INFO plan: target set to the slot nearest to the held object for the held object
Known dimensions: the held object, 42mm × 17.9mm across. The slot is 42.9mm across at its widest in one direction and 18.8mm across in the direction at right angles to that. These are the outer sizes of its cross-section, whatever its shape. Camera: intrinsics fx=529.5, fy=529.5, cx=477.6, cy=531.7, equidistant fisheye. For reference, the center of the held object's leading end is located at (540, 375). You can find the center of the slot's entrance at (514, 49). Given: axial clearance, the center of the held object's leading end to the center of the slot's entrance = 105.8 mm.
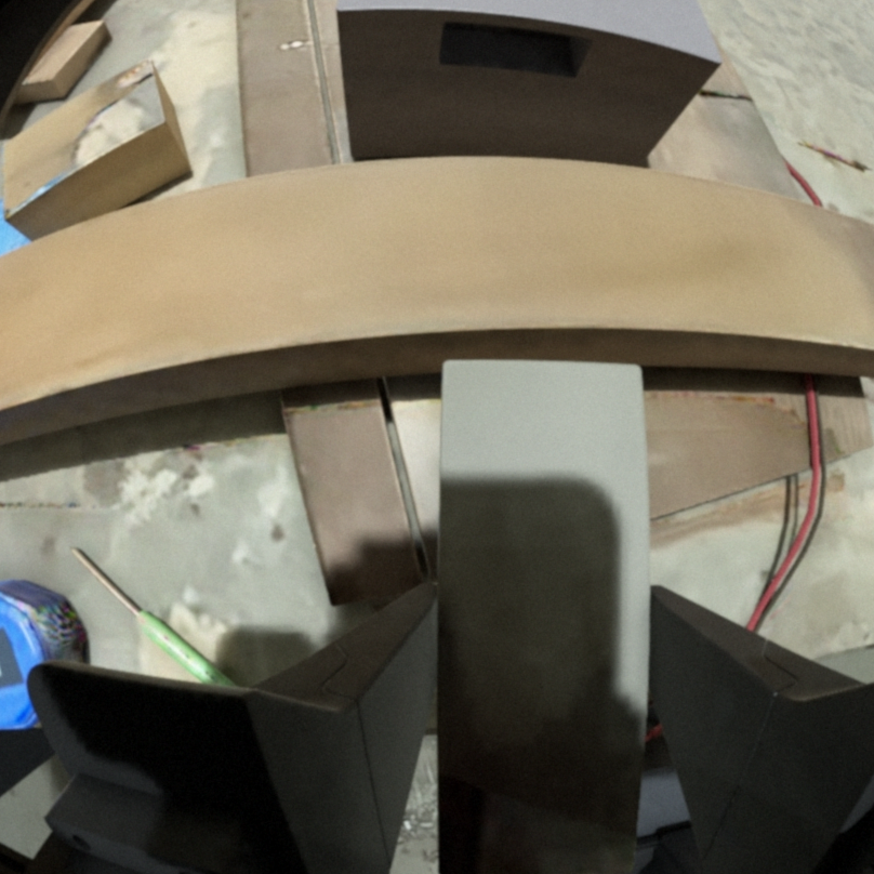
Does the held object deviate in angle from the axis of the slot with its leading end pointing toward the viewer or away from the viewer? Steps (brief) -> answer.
If it were straight, the held object would be seen about 76° from end-on
It's seen about 68° from end-on
Its tail end leans 76 - 68 = 8° toward the viewer, so its leading end points away from the viewer
Answer: away
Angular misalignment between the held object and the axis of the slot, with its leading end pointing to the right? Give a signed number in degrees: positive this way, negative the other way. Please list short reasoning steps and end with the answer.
Leading end at (540, 375)
50 mm back along its center line: (541, 603)
If it were straight, that would be at (546, 599)
The difference has a component of 4.5 px to the left
At about 4.62 px/mm, that's 4.5 / 4.62 = 1.0 mm
Its tail end leans asin(1.0 / 50) = 1° that way, so its leading end points to the right
Answer: 1
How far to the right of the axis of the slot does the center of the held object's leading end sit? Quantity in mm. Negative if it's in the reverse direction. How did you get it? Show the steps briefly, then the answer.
Leading end at (540, 375), slot at (514, 49)
Gap along the axis ≈ 105.8 mm
Pushed straight in, it lands at (515, 48)
Its miss has a component of 1.3 px to the right
Scale that way ≈ 3.43 px/mm
Offset = 1.3 / 3.43 = 0.4 mm
Answer: 0.4
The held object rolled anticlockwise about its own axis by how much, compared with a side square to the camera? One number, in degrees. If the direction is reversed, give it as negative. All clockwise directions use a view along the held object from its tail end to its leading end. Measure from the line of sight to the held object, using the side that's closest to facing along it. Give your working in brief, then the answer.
Across its leading end, its midline runs from (445, 374) to (631, 378)
Square to the camera, that would run from (447, 378) to (633, 375)
So it's rolled about 5° clockwise
Answer: -5
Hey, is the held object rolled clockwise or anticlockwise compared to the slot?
anticlockwise
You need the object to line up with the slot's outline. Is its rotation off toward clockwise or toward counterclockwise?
It's off toward counterclockwise.
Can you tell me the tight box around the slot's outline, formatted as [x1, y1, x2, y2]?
[438, 21, 593, 78]
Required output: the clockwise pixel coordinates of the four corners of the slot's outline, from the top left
(443, 21), (593, 39), (575, 78), (438, 64)
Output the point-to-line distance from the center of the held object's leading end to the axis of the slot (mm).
0.6 mm
